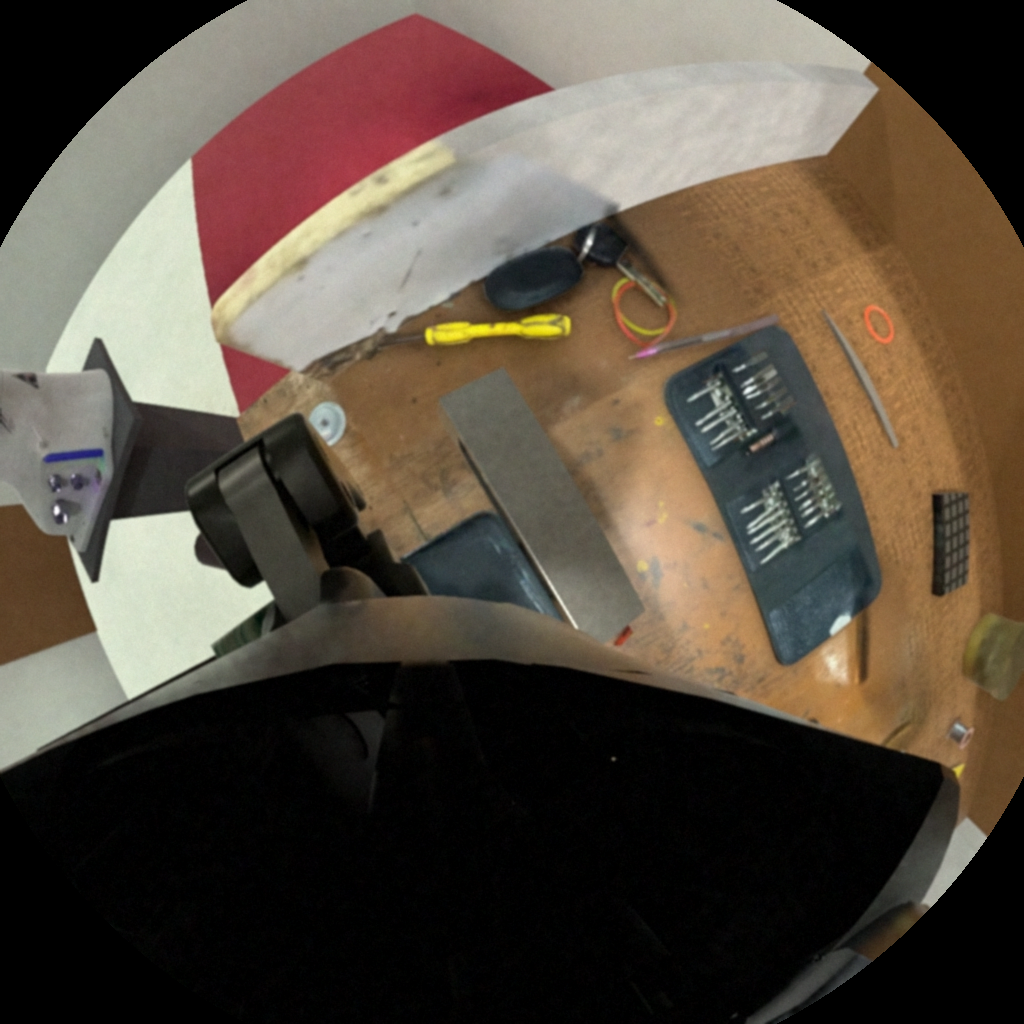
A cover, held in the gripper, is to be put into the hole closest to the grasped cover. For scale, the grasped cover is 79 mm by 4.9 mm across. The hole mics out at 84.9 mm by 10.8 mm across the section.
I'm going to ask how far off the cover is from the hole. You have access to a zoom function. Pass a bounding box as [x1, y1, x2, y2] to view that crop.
[250, 230, 720, 700]
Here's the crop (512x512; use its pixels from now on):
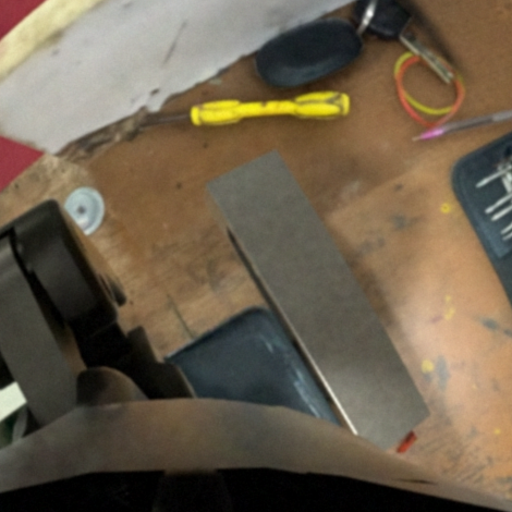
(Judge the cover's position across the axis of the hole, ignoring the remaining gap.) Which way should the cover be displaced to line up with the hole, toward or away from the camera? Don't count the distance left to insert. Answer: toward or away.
away
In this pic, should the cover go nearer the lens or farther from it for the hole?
Farther
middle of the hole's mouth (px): [278, 317]
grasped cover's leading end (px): [315, 383]
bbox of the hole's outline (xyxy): [227, 228, 335, 405]
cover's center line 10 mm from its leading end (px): [294, 397]
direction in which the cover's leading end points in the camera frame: [0.83, -0.51, 0.25]
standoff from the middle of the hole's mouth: 3.6 mm
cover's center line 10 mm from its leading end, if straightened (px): [294, 397]
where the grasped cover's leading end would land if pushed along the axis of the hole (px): [322, 378]
